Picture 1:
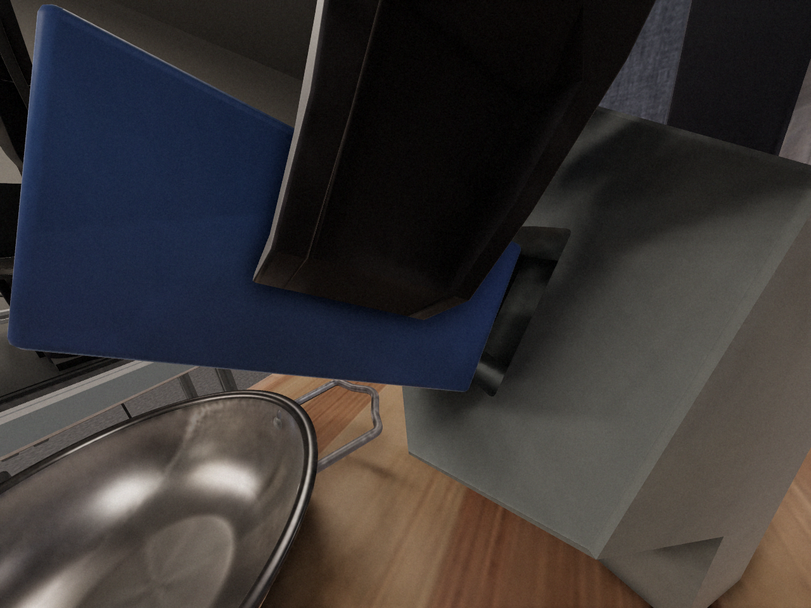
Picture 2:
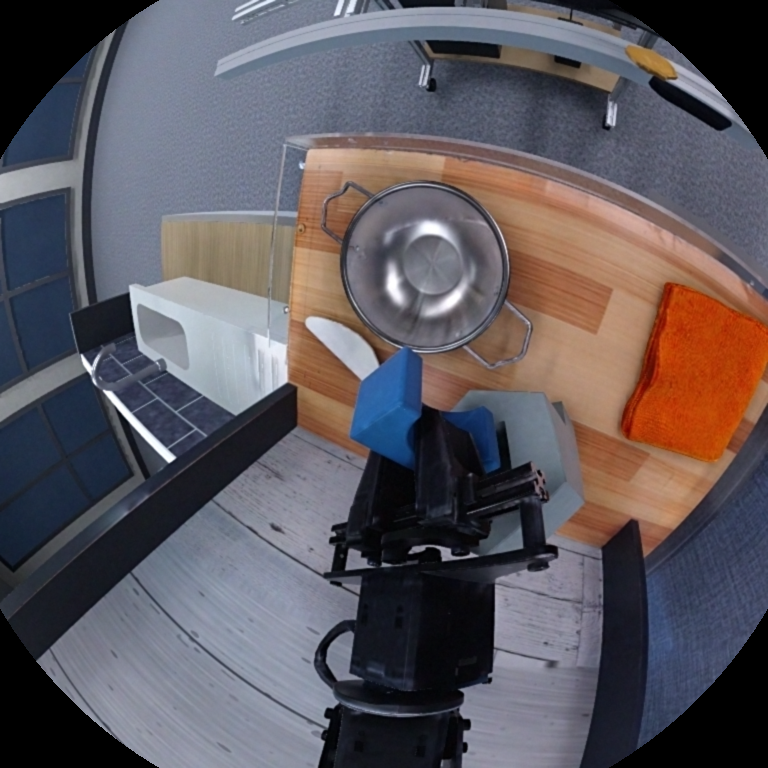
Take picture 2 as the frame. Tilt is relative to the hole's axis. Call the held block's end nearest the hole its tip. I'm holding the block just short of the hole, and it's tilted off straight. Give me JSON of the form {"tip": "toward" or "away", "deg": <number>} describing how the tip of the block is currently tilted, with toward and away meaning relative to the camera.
{"tip": "toward", "deg": 4.5}
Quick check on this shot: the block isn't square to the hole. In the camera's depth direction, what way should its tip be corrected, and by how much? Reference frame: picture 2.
Away from the camera, 4.5°
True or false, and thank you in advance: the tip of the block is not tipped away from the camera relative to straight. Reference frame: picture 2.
True
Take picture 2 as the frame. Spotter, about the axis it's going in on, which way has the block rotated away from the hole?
Counterclockwise
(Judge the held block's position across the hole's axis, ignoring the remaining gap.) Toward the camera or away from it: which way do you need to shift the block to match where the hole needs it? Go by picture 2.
Toward
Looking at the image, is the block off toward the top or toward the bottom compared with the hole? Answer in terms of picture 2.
It's off toward the top of the image.
